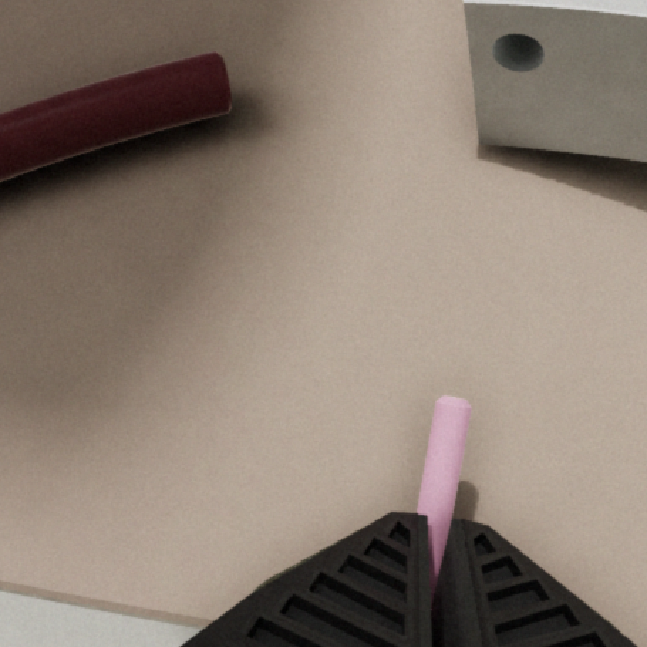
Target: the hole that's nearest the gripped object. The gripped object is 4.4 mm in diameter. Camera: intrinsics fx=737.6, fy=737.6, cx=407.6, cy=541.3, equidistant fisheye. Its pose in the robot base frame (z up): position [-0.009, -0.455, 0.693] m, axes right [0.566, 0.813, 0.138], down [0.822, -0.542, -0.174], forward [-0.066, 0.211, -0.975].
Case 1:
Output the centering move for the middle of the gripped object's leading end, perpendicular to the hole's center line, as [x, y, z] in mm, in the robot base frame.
[0.2, 0.2, 0.6]

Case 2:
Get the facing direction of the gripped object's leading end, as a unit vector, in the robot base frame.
[-0.67, 0.59, 0.45]

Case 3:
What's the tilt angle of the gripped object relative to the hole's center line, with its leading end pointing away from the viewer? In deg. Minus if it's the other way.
-27

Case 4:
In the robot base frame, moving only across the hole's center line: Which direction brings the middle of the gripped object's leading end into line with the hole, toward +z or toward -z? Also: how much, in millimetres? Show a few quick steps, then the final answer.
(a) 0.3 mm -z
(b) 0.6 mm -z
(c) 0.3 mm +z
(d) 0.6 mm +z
Move to the right ≈ 0.4 mm, along [0.71, 0.70, 0.13]
Move away from the viewer ≈ -0.6 mm, along [0.10, 0.09, -0.99]
z: 0.4 × 0.13 + -0.6 × -0.99 = 0.6 mm
Answer: d

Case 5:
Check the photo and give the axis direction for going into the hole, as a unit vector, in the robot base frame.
[-0.70, 0.71, 0.00]

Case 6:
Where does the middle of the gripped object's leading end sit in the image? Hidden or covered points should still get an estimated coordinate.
(455, 397)

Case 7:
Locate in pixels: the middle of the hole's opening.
(518, 53)

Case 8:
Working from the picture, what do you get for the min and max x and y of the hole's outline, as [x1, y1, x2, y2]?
[492, 33, 544, 71]

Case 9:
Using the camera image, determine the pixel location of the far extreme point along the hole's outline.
(515, 71)

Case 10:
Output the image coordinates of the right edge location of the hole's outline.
(544, 57)

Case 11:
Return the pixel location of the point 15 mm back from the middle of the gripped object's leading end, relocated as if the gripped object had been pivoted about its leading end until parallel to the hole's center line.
(433, 518)

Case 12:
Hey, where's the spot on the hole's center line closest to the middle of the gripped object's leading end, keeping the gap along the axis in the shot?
(458, 396)

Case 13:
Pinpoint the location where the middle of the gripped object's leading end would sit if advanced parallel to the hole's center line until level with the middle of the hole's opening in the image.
(515, 55)
